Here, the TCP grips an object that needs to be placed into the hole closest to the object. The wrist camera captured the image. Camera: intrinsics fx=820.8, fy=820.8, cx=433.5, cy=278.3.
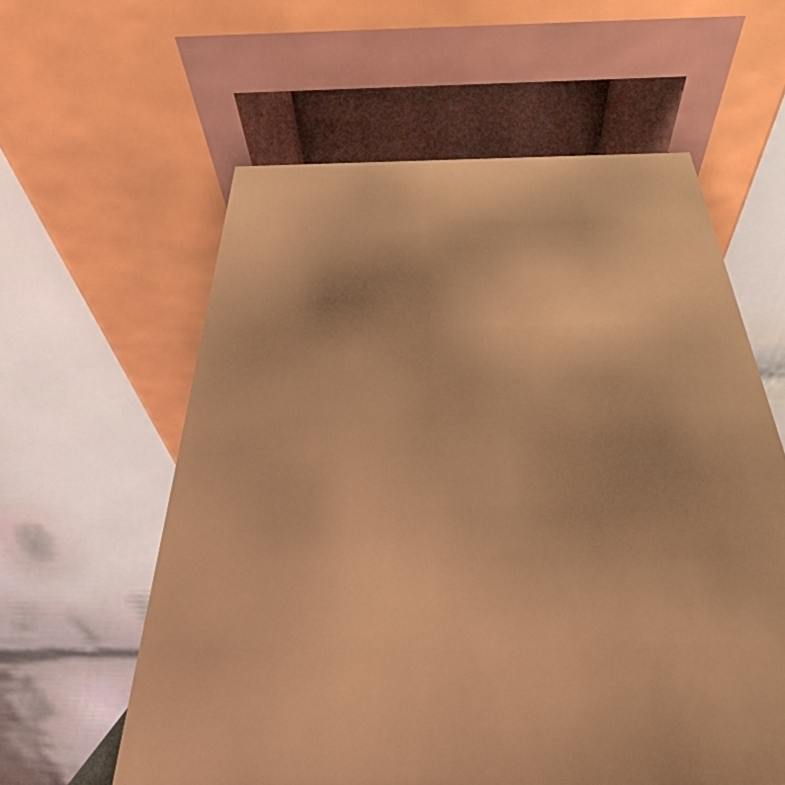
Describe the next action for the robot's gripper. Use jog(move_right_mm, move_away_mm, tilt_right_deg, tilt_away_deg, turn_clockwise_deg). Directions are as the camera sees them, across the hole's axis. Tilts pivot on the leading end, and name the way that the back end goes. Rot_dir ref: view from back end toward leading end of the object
jog(0.2, -4.3, 1, -1, 0)
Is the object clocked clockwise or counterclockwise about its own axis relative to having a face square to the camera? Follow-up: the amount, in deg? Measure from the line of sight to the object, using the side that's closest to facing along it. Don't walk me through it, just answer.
1° clockwise
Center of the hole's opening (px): (460, 308)
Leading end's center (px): (462, 361)
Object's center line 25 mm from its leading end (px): (469, 524)
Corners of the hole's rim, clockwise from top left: (233, 93), (686, 76), (595, 438), (324, 448)
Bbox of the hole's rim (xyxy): [233, 76, 686, 448]
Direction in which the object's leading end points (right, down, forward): [-0.02, -0.77, 0.63]
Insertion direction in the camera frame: [-0.03, -0.76, 0.65]
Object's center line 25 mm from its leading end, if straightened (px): (471, 522)
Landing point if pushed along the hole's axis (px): (459, 326)
